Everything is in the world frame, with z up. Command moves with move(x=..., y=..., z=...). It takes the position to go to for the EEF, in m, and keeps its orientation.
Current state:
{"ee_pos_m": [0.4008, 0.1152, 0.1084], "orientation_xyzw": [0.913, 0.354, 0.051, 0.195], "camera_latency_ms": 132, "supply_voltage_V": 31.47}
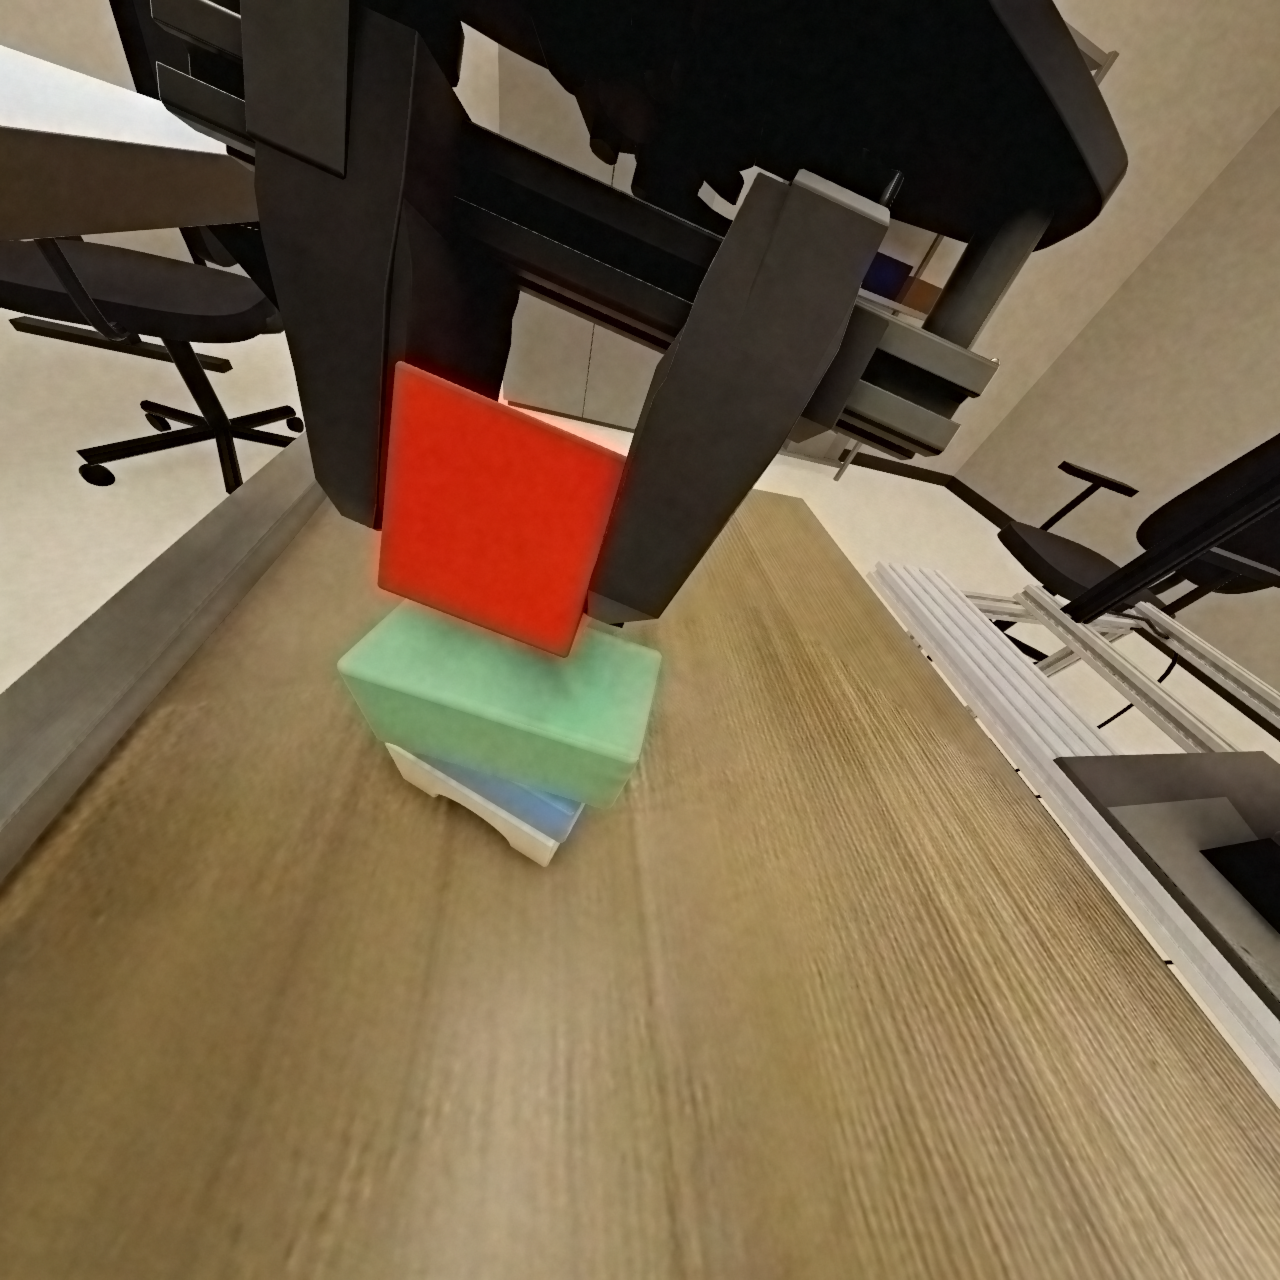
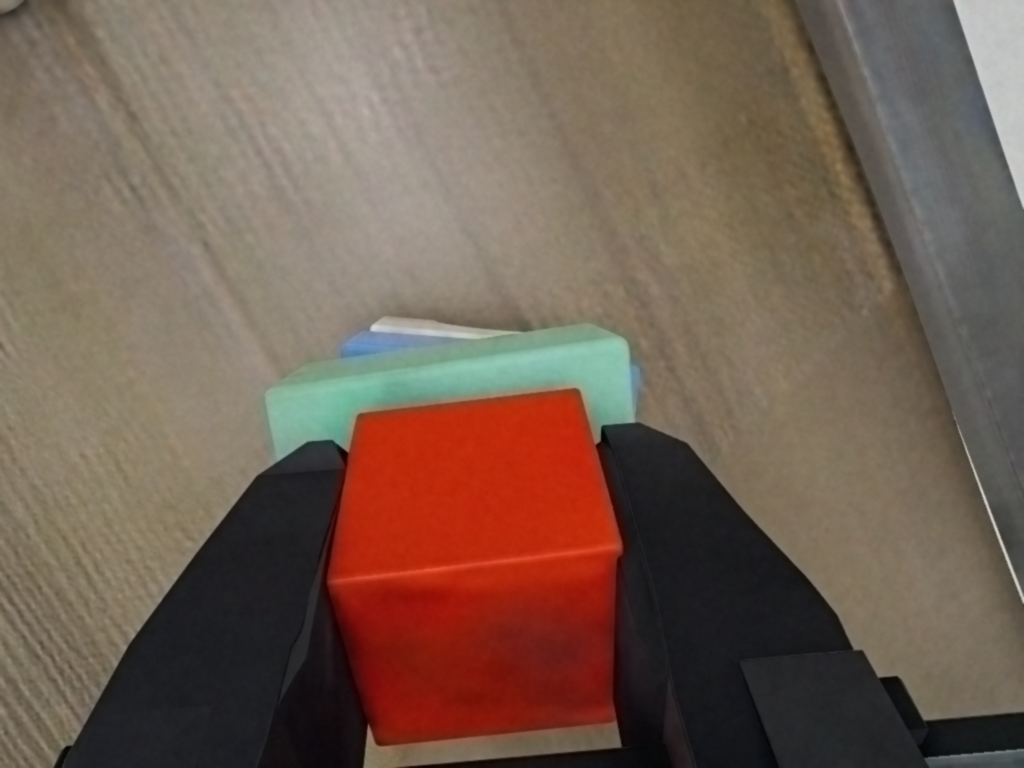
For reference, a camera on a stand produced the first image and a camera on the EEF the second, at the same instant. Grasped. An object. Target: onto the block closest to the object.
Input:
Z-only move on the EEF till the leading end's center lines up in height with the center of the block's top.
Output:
move(x=0.4008, y=0.1152, z=0.0936)
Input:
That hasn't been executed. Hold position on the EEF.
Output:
move(x=0.4008, y=0.1152, z=0.1084)
